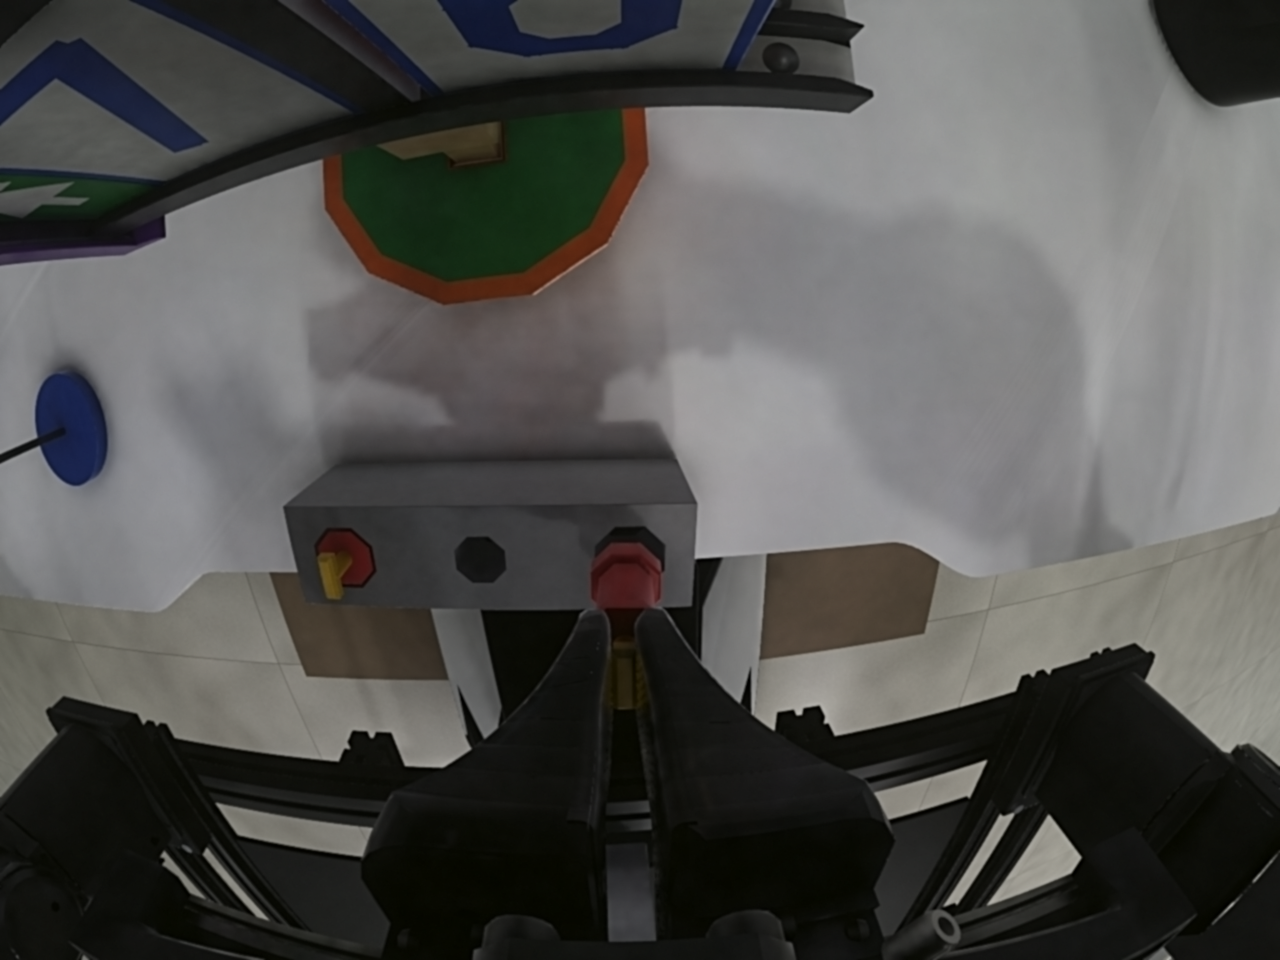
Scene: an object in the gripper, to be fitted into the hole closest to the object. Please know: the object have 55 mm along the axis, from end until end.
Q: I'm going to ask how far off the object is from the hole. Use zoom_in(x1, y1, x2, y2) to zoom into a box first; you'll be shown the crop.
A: zoom_in(500, 470, 850, 820)
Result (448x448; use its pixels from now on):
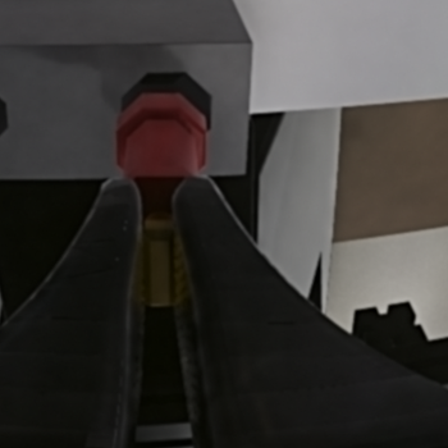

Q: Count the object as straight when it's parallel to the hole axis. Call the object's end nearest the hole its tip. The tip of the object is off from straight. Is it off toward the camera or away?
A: away

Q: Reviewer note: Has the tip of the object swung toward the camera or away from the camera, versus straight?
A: The tip has swung 5° away from the camera.

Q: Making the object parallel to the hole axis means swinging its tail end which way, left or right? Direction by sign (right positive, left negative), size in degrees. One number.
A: 3

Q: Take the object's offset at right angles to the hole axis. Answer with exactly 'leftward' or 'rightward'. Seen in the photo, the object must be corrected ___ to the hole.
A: rightward

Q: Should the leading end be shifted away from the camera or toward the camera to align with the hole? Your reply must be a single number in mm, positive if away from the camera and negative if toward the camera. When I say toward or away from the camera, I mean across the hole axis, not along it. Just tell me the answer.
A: 2.2

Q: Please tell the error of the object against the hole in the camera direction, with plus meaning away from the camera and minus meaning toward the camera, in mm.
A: -2.2 mm

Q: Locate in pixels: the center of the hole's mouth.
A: (166, 113)

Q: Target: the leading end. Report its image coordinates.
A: (161, 131)

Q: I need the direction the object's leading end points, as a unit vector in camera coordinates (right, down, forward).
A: [-0.02, -0.25, 0.97]

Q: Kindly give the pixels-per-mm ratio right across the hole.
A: 4.2

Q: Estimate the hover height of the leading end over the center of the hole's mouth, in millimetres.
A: 12.6

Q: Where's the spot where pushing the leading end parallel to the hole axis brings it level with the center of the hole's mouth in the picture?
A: (158, 106)
